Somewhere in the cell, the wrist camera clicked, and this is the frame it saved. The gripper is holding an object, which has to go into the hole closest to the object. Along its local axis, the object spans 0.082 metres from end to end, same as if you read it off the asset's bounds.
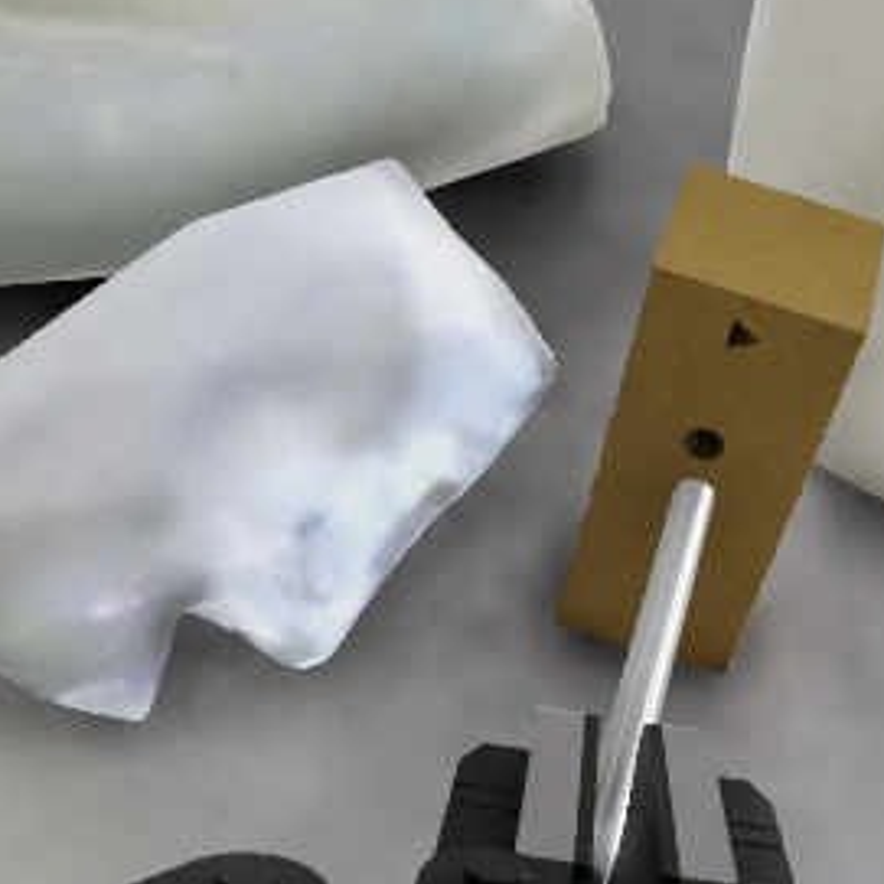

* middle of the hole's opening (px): (703, 444)
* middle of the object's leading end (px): (694, 494)
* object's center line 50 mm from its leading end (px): (621, 766)
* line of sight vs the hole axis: 42 deg
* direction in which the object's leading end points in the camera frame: [0.16, -0.65, 0.74]
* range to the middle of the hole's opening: 23.6 cm
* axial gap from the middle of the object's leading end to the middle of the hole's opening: 15.8 mm
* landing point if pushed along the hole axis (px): (713, 424)
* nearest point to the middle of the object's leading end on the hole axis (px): (683, 514)
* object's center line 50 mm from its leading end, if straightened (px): (617, 772)
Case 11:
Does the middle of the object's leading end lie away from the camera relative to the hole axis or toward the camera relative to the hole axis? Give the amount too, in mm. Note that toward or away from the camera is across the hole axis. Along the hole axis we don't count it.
toward, 4.6 mm
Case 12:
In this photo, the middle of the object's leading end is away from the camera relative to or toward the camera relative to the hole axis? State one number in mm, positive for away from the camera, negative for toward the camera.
-4.6
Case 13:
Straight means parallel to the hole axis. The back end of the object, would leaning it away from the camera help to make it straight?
Yes
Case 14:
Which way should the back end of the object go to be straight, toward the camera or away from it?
Away from the camera, by 2°.
